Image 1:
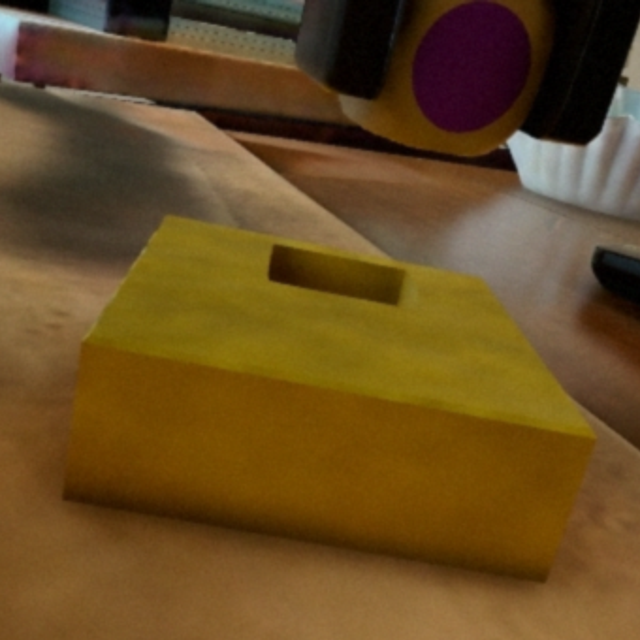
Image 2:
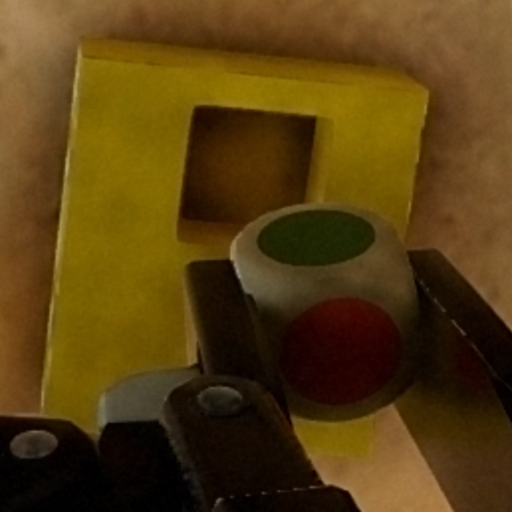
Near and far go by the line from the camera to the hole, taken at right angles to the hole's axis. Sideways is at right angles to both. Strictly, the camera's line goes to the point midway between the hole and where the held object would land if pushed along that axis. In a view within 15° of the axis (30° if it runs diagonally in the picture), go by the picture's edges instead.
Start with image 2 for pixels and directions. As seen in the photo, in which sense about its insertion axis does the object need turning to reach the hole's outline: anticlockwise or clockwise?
clockwise

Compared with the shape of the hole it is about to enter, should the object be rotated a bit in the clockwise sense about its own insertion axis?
Yes

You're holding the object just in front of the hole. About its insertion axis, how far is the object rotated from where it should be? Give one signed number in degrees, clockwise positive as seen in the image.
-15°

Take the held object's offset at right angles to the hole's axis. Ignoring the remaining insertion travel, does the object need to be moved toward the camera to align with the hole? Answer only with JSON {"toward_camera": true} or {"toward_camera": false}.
{"toward_camera": true}

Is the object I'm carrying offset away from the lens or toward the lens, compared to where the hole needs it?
It's offset away from the lens.

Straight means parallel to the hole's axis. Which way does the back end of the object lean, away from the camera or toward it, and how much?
Away from the camera, 7 degrees.

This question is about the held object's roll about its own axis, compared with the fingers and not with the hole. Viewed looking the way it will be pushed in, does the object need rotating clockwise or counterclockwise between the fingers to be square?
clockwise
